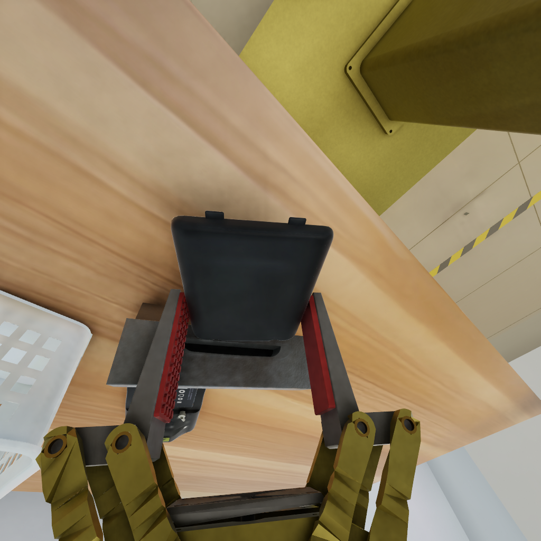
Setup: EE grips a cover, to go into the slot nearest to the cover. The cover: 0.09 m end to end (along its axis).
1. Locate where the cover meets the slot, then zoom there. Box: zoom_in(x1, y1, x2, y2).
zoom_in(110, 120, 430, 440)
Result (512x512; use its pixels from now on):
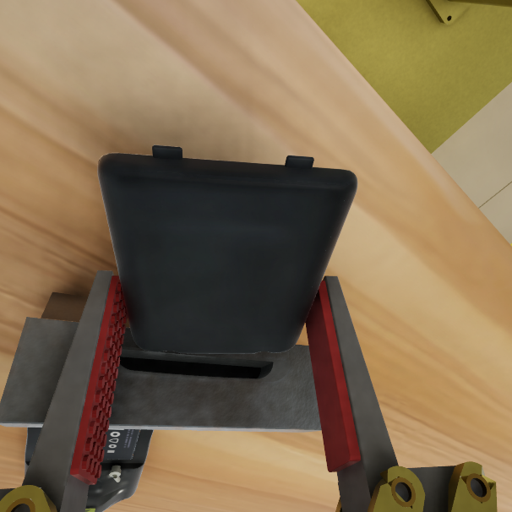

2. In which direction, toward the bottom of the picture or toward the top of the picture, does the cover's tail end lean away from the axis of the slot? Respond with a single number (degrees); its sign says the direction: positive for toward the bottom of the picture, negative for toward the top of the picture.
-15.3

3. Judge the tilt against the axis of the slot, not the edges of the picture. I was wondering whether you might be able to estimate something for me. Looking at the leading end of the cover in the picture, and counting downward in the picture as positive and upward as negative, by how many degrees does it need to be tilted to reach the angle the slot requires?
-15.3°

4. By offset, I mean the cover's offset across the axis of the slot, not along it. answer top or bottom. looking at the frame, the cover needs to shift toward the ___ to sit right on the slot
bottom

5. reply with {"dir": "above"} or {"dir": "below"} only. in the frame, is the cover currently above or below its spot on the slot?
{"dir": "above"}

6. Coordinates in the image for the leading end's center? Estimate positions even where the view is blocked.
[216, 348]

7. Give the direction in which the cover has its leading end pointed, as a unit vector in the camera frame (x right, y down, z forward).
[-0.12, 0.70, 0.71]

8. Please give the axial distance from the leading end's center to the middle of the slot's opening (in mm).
9.6

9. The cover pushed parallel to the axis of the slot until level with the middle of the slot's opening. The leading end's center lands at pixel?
[210, 353]
